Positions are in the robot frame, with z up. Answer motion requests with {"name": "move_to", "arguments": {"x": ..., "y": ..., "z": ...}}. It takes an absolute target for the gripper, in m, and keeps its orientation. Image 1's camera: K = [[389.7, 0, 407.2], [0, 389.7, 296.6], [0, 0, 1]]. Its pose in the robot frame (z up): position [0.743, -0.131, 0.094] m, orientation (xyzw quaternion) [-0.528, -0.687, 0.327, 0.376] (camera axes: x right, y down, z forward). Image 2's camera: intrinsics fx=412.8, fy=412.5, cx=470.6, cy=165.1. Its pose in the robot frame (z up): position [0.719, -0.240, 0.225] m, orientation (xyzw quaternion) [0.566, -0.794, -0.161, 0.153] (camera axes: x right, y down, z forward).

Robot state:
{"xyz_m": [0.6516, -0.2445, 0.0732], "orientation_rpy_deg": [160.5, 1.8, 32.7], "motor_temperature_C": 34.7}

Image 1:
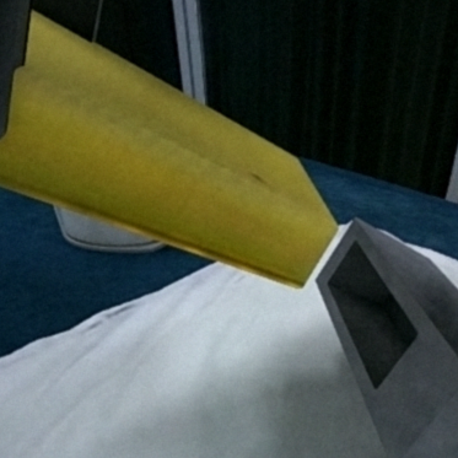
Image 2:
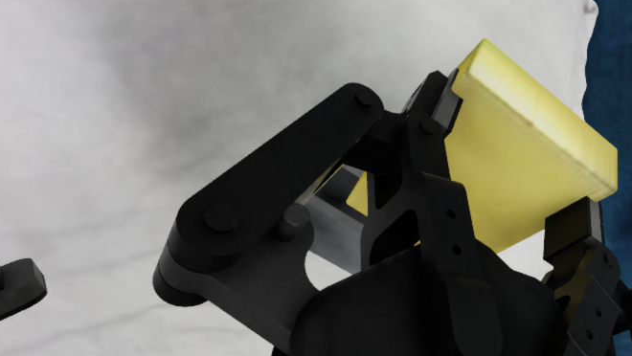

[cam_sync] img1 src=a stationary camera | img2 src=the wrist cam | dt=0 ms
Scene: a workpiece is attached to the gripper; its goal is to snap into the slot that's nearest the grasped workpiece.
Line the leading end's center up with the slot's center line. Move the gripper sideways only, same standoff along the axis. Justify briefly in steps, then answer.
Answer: Now at [0.6516, -0.2445, 0.0732]
Move by [0.0183, 0.0028, -0.0144]
x: 0.6516 + 0.0183 = 0.6699
y: -0.2445 + 0.0028 = -0.2417
z: 0.0732 - 0.0144 = 0.0588
Answer: {"name": "move_to", "arguments": {"x": 0.6699, "y": -0.2417, "z": 0.0588}}
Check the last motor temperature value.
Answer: 34.7 C
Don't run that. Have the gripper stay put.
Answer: {"name": "move_to", "arguments": {"x": 0.6516, "y": -0.2445, "z": 0.0732}}
